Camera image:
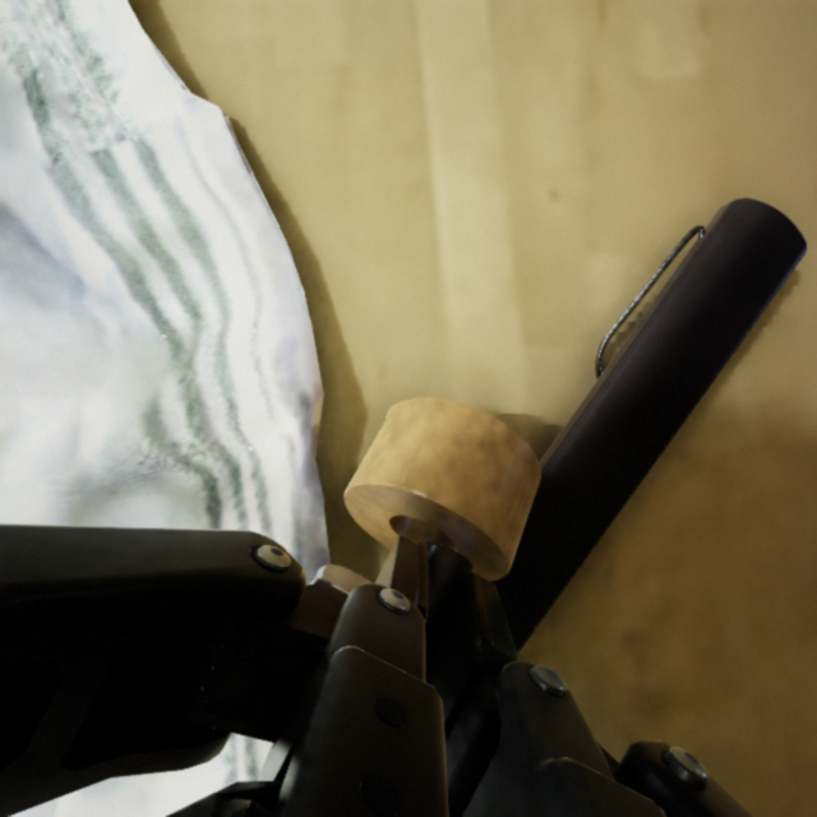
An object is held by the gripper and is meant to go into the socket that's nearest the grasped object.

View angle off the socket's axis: 70 deg
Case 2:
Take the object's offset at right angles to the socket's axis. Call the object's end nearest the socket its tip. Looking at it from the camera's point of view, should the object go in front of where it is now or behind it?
behind
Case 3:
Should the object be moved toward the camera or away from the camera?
away from the camera
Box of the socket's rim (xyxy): [389, 515, 457, 556]
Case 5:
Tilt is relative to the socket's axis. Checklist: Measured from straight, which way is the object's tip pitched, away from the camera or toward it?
The tip is pitched 7° toward the camera.
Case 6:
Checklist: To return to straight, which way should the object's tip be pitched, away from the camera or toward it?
The tip should be pitched 7° away from the camera.
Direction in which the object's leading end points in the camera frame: [0.41, -0.80, 0.43]
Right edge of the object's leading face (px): [475, 564]
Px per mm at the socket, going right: 4.1
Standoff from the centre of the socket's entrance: 1.9 mm
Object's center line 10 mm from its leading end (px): [430, 591]
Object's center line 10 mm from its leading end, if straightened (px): [431, 590]
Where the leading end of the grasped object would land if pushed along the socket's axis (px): [450, 544]
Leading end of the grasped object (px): [447, 551]
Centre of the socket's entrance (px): [422, 536]
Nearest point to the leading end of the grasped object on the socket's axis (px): [419, 543]
